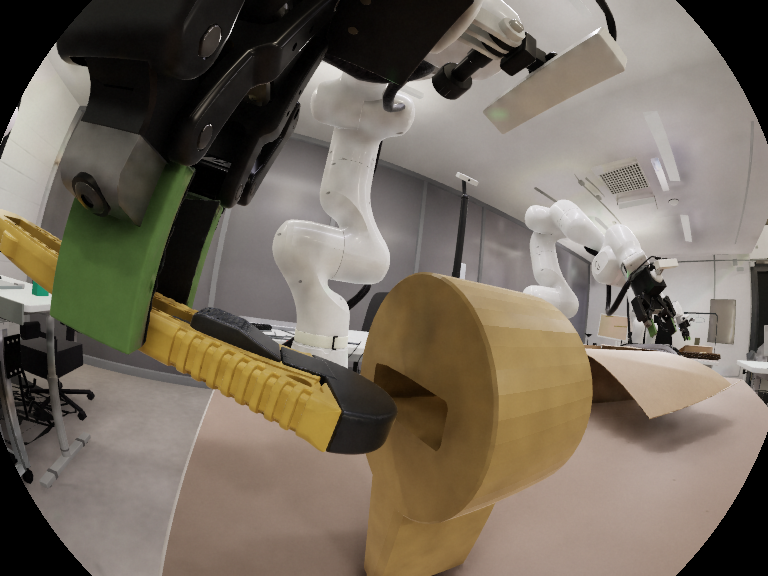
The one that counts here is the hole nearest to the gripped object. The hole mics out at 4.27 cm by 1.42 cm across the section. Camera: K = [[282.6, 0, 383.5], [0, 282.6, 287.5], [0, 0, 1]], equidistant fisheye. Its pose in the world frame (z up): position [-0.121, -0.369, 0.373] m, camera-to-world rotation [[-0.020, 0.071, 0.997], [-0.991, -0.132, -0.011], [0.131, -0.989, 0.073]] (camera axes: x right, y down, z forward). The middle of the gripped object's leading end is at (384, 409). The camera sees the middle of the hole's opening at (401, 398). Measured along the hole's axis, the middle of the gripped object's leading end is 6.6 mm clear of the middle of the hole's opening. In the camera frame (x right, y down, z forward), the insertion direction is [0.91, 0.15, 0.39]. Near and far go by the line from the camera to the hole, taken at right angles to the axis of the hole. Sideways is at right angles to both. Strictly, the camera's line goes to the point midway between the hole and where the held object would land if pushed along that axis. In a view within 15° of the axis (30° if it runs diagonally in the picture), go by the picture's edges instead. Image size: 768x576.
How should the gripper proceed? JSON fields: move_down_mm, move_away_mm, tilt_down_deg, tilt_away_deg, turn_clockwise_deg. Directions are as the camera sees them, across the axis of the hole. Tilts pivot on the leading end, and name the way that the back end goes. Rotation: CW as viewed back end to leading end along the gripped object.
{"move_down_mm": -3.0, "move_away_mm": 2.8, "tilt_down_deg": 13, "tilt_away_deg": 5, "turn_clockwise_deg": -4}
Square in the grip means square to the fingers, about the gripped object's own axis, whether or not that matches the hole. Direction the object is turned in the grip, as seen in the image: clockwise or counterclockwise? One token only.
counterclockwise
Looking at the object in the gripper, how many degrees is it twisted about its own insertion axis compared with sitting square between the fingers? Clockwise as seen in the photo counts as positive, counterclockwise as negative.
-2°
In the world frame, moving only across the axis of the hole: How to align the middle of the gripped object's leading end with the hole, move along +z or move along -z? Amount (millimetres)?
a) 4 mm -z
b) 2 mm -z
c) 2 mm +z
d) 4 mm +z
c
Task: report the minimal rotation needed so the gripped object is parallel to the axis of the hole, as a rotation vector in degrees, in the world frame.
[-13, -5, 0]
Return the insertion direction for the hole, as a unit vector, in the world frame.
[0.38, -0.93, 0.00]
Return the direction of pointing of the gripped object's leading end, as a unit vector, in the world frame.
[0.37, -0.90, -0.24]
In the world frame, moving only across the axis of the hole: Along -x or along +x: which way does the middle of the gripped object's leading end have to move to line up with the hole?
+x
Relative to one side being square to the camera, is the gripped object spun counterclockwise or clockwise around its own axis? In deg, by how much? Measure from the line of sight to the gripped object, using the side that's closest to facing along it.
Clockwise, 20°
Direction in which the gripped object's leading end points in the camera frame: [0.85, 0.38, 0.36]
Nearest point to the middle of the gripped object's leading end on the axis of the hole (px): (379, 399)
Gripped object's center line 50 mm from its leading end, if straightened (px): (185, 395)
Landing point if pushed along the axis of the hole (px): (406, 409)
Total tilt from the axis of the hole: 14°
